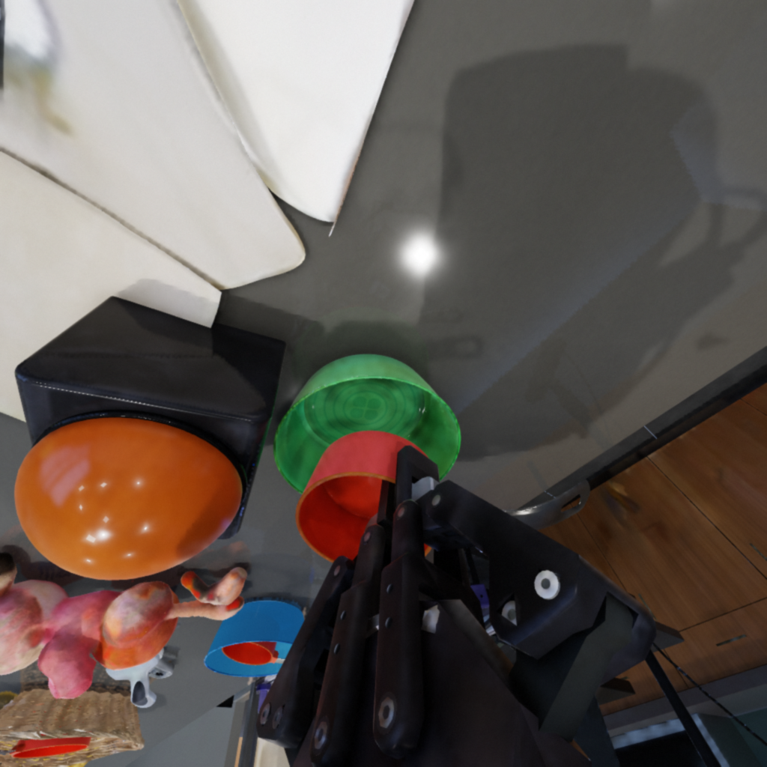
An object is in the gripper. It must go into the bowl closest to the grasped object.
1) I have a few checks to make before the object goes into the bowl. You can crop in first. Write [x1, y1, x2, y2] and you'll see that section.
[150, 220, 490, 560]
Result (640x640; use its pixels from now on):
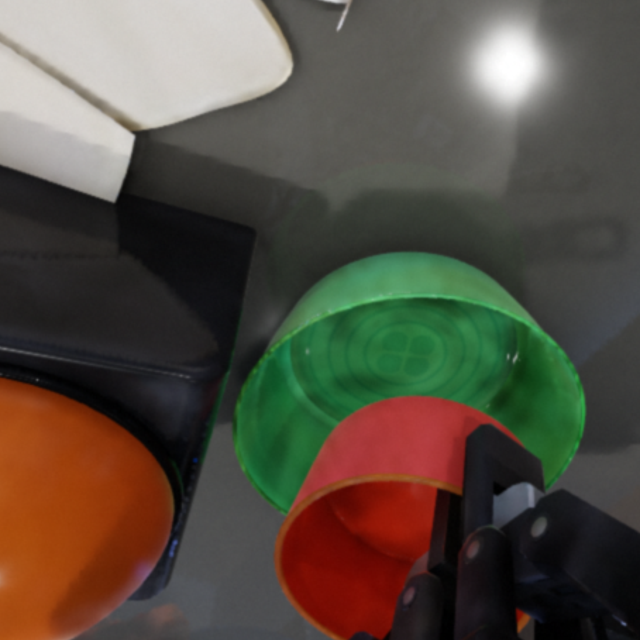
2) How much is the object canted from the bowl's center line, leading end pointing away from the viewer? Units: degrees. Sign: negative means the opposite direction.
7
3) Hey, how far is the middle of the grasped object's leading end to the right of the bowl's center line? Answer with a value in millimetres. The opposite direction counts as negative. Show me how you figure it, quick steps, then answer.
Leading end at (432, 480), bowl at (414, 438)
Gap along the axis ≈ 19.5 mm
Pushed straight in, it lands at (427, 434)
Its miss has a component of 13.0 px to the right
Scale that way ≈ 2.95 px/mm
Offset = 13.0 / 2.95 = 4.4 mm
Answer: 4.4
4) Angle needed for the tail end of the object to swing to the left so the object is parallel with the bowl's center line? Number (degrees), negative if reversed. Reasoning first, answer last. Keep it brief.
Leading end at (432, 480)
30 mm back along its center line: (415, 558)
If it were straight, that would be at (443, 566)
The difference has a component of 26.2 px to the left
At about 3.64 px/mm, that's 26.2 / 3.64 = 7.2 mm
Its tail end leans asin(7.2 / 30) = 14° that way, so its leading end points to the right
Answer: -14
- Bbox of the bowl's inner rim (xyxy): [238, 298, 581, 541]
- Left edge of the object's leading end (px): (328, 475)
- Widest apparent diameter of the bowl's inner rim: 344 px
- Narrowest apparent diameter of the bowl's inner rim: 241 px
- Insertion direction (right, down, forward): [-0.11, -0.58, 0.81]
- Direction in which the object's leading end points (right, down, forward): [0.14, -0.48, 0.86]
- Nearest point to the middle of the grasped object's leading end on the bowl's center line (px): (418, 484)
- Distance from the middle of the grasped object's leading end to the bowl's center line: 4.5 mm
